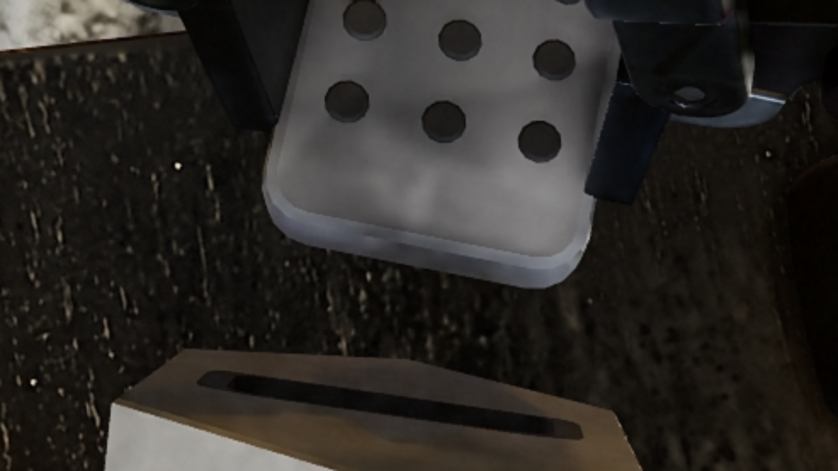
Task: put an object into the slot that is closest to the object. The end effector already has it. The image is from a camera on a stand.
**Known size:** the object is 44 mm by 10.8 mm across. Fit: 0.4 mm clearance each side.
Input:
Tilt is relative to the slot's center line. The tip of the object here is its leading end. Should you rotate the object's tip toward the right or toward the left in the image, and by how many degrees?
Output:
Toward the right, 3°
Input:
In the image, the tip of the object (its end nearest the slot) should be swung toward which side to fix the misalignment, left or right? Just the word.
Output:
right
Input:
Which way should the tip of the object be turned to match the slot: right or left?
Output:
Right
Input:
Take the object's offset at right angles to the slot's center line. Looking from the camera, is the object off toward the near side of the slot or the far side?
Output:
Near side
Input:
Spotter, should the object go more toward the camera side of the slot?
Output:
No
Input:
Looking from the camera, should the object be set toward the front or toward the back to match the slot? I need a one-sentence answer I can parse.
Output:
It should be set toward the back.
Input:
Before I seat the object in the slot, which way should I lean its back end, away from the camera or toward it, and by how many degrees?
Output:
Toward the camera, by 22 degrees.
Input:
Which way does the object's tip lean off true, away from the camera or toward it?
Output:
Toward
